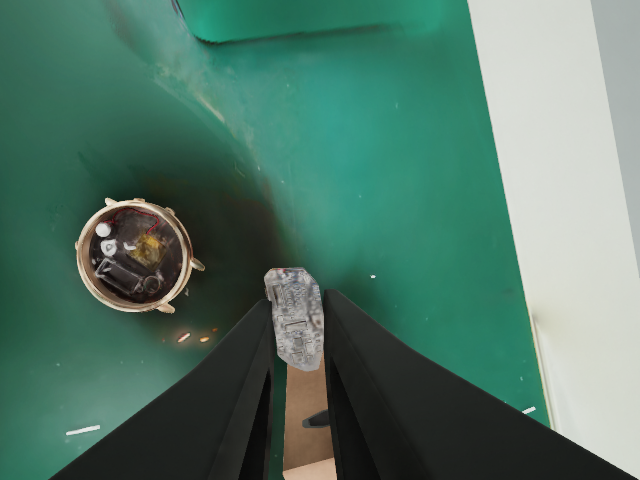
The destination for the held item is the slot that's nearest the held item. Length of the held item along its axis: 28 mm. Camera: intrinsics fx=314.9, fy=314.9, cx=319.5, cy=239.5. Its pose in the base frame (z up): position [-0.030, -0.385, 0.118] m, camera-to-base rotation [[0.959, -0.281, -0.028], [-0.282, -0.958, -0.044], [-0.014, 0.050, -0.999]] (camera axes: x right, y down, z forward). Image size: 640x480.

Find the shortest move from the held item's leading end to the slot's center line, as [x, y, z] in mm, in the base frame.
[3.0, -0.9, 3.1]
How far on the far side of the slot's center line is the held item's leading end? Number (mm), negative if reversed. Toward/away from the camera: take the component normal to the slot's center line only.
+3.8
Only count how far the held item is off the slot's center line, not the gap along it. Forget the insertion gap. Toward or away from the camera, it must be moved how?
Toward the camera
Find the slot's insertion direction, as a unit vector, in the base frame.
[0.00, -0.96, -0.29]
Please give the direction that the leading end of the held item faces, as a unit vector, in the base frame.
[-0.11, -0.95, -0.28]
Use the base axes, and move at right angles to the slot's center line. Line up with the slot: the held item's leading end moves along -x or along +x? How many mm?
+x, 3.0 mm
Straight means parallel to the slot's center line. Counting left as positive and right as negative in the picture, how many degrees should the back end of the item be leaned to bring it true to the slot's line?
6°
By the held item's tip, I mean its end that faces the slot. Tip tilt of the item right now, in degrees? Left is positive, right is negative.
+6°
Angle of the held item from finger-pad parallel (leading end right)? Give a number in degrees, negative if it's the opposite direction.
+11
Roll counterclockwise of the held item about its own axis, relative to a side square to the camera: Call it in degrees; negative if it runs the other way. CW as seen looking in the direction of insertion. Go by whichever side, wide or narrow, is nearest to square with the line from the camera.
-7
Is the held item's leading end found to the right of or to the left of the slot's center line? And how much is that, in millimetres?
Left, 2.3 mm
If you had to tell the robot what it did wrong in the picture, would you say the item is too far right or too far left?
I'd say it's too far left.
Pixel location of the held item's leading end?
[309, 370]
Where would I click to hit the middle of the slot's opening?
[336, 415]
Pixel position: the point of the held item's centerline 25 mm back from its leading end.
[289, 280]
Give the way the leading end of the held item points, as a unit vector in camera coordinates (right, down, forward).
[0.17, 0.93, 0.33]
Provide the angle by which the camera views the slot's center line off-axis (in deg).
42°
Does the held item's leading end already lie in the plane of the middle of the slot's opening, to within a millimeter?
No
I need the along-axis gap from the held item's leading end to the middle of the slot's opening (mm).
12.7 mm
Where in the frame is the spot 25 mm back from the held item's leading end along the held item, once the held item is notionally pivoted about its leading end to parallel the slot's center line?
[277, 283]
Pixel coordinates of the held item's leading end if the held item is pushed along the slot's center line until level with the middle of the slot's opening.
[323, 407]
